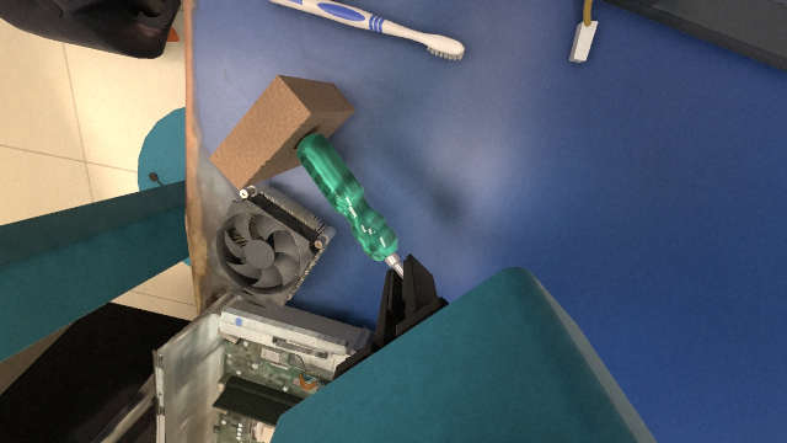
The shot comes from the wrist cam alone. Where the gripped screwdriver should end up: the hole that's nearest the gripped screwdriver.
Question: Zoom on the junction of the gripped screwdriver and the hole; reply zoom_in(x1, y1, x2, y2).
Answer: zoom_in(270, 80, 440, 250)
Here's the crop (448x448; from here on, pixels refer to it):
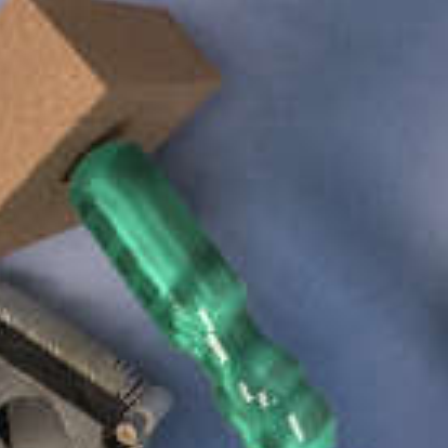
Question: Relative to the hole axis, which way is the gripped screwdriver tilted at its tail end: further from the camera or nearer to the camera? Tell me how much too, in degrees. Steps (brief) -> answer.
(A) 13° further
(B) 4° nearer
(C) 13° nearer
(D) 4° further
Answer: If it were straight, the gripped screwdriver would be seen about 78° from end-on
It's seen about 65° from end-on
Its tail end leans 78 - 65 = 13° nearer to the camera, so its leading end points further from the camera
So: C
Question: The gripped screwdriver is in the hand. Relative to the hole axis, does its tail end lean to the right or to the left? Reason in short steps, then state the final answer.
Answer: Leading end at (96, 163)
50 mm back along its center line: (208, 312)
If it were straight, that would be at (222, 307)
The difference has a component of 12.8 px to the left
At about 3.76 px/mm, that's 12.8 / 3.76 = 3.4 mm
Its tail end leans asin(3.4 / 50) = 4° that way, so its leading end points to the right
So: left
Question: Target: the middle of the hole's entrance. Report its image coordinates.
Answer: (98, 149)
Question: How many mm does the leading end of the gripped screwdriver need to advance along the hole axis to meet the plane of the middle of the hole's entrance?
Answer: 1.9 mm
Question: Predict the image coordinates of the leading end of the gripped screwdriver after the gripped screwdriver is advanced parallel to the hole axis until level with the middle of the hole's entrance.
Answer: (91, 157)
